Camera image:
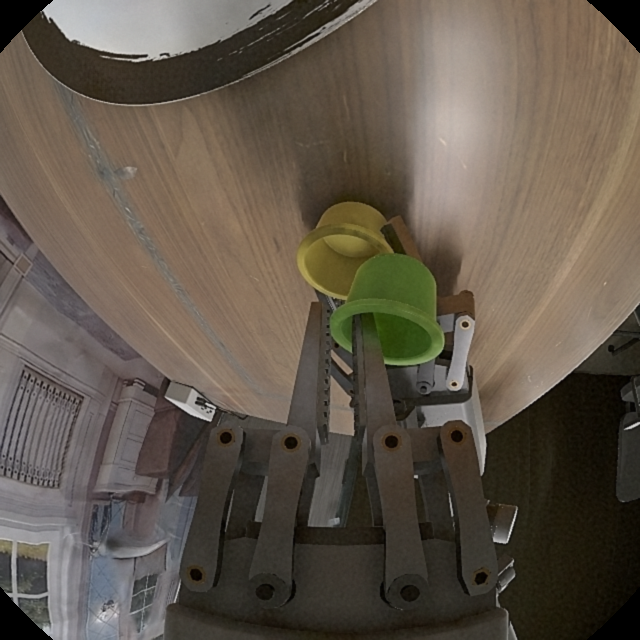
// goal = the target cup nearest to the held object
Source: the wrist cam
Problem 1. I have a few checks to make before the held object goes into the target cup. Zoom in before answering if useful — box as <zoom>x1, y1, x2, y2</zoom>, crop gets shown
<zoom>220, 100, 580, 460</zoom>
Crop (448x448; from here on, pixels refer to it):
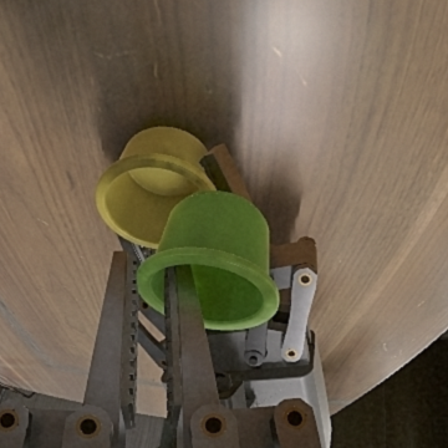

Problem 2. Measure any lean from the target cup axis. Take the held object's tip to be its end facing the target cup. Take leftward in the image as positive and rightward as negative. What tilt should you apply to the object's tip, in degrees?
4.5°

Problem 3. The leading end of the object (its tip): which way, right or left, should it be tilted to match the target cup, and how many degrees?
Left, 4.5°

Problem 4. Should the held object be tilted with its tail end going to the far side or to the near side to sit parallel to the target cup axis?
Near side

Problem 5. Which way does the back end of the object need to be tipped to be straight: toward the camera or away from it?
The back end needs to be tipped toward the camera.

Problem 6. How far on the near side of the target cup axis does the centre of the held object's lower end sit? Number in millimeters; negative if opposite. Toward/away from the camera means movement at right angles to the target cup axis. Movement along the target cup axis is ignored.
6.9

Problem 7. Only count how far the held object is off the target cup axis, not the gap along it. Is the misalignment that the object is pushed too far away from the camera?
No

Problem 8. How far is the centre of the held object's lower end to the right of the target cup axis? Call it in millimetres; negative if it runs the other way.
26.6

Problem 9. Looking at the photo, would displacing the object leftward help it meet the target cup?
Yes
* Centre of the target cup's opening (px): [156, 209]
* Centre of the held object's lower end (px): [219, 223]
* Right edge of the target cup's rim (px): [208, 217]
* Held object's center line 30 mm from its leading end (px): [207, 288]
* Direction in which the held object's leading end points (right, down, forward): [0.28, -0.83, 0.48]
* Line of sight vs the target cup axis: 45.5 degrees
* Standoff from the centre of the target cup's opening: 9.2 mm
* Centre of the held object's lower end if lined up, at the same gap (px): [152, 225]
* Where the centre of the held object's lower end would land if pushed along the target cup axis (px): [220, 207]
